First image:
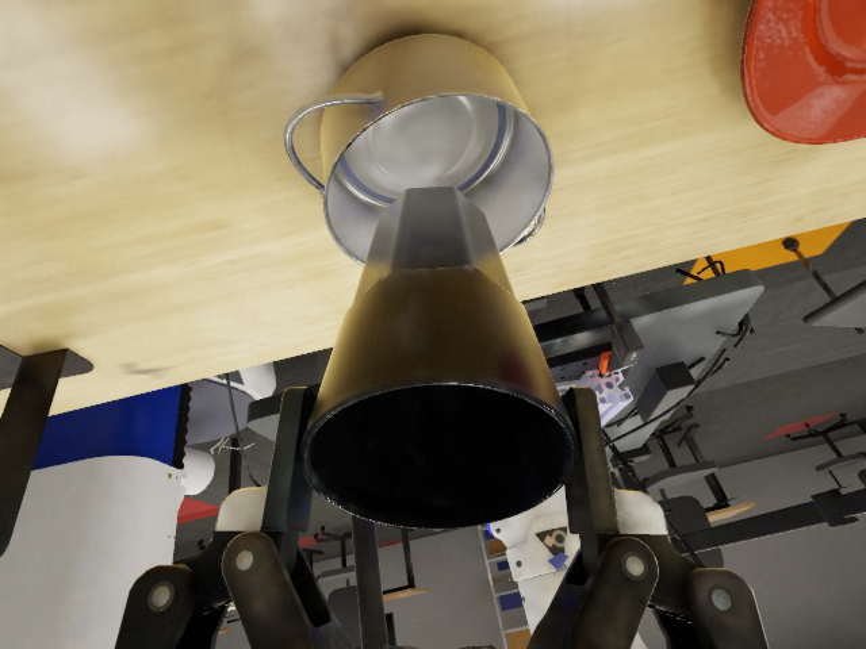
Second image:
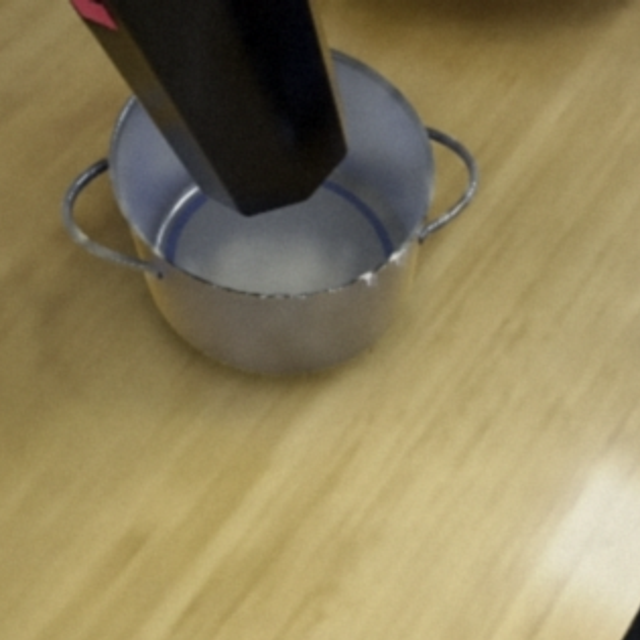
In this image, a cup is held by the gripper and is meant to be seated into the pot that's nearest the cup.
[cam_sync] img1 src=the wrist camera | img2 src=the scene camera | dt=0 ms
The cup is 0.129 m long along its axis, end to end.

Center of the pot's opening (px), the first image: [441, 206]
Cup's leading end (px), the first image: [432, 235]
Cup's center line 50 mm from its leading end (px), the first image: [434, 296]
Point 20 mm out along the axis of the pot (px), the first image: [450, 234]
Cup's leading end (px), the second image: [274, 153]
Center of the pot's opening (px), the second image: [275, 159]
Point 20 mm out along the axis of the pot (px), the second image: [272, 111]
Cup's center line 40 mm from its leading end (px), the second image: [222, 38]
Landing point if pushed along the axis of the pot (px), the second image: [275, 181]
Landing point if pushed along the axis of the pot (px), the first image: [427, 217]

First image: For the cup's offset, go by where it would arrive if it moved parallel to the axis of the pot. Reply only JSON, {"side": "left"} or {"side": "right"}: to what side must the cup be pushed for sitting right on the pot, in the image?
{"side": "right"}

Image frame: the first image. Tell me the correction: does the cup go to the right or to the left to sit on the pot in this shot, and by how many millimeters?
To the right, 8 millimeters

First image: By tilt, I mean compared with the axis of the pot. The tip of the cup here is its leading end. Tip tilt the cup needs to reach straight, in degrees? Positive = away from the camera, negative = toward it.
-18°

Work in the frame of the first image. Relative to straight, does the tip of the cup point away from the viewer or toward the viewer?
away

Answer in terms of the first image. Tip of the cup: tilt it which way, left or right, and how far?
6° to the left

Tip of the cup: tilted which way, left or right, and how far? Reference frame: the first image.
6° to the right

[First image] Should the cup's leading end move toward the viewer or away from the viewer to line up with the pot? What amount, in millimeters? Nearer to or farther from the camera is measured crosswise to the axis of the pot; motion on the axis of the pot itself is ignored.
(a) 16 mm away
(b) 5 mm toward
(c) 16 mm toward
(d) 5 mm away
b

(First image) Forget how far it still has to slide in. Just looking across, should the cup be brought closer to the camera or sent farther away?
closer

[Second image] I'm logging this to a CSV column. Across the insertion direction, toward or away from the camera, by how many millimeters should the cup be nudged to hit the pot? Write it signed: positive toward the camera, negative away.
-10

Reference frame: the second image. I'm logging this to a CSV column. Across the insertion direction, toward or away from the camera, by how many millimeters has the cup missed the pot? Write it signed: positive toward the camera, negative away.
10
